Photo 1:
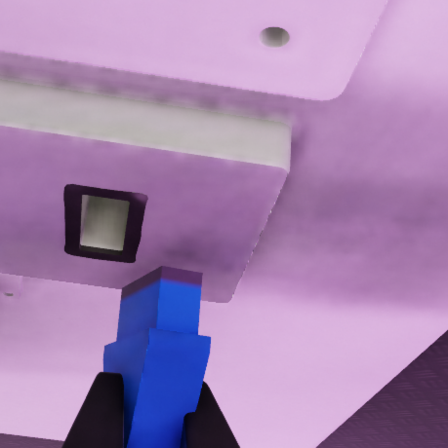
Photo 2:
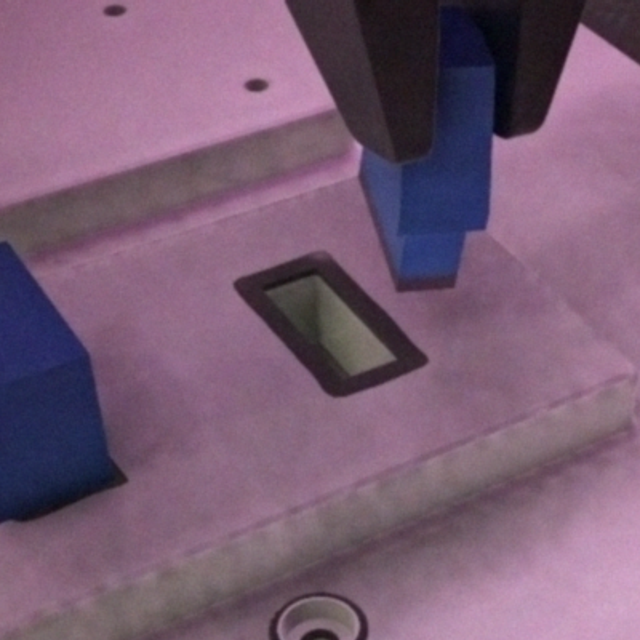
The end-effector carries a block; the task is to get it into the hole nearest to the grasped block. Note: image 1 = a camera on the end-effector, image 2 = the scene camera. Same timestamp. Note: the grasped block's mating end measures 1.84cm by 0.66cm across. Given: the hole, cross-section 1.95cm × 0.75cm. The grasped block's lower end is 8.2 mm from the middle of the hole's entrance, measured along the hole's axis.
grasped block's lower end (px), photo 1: (160, 280)
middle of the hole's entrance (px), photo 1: (103, 227)
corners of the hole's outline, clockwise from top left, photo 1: (80, 193), (130, 201), (122, 256), (78, 250)
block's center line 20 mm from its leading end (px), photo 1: (148, 410)
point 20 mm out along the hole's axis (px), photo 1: (84, 344)
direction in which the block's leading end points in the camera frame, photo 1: [0.07, -0.95, 0.31]
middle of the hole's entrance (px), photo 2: (329, 321)
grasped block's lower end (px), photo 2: (405, 231)
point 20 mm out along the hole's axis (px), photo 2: (322, 166)
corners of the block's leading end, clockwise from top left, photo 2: (357, 177), (413, 173), (455, 288), (396, 292)
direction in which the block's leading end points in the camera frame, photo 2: [-0.15, 0.63, 0.76]
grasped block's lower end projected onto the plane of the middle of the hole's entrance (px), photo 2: (405, 291)
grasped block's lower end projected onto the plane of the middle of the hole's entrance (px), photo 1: (165, 234)
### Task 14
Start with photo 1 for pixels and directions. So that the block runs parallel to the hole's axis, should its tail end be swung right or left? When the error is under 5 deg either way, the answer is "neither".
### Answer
neither
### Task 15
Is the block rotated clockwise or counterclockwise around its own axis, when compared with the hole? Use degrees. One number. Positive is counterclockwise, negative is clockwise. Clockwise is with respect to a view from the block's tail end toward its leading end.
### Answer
-16
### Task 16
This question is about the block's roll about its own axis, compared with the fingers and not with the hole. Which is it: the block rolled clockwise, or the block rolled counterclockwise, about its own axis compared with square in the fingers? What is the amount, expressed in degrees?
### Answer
clockwise, 14 deg
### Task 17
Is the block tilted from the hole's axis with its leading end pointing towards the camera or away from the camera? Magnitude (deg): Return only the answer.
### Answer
towards, 11 deg
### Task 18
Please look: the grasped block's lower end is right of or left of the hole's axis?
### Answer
right
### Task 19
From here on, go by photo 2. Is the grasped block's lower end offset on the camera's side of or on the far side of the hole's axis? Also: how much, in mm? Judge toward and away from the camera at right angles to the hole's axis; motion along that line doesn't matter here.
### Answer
far side, 5 mm
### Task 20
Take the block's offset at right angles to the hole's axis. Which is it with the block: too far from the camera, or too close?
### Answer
Too far from the camera, 5 mm.
